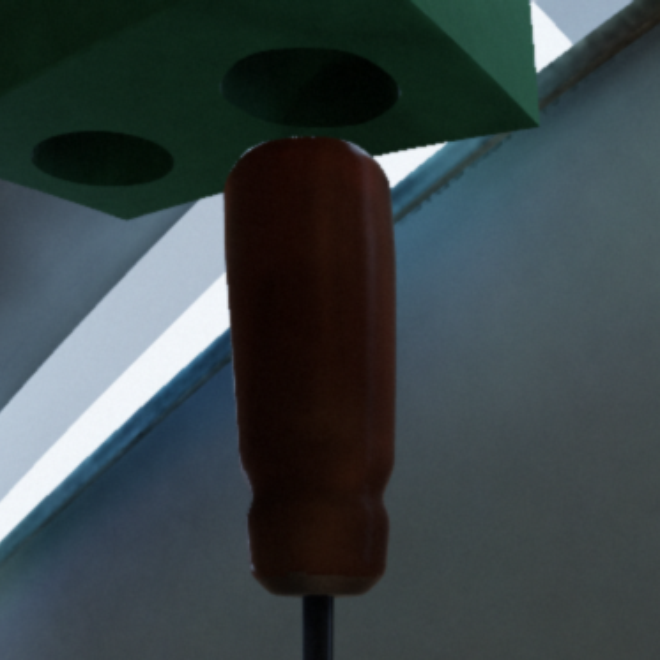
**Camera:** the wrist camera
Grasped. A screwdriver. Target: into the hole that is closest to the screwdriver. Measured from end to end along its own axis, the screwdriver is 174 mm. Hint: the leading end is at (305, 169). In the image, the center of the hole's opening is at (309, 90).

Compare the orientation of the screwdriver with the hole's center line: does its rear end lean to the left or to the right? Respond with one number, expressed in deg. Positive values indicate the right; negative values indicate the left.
4
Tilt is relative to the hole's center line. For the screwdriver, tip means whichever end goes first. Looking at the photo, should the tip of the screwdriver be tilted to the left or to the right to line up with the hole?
To the right.
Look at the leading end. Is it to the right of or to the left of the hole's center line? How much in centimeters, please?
left, 0.05 cm
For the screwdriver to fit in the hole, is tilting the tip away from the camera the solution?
No
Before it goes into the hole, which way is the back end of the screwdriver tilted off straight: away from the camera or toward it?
The back end is tilted 5° toward the camera.
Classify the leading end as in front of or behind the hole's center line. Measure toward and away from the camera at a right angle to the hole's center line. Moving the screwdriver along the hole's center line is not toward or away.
in front
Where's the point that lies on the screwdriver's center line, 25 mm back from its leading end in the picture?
(311, 280)
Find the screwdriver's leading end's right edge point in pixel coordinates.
(382, 170)
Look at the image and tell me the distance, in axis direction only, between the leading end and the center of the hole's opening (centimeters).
2.19 cm
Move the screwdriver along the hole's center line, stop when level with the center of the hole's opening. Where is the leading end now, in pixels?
(307, 78)
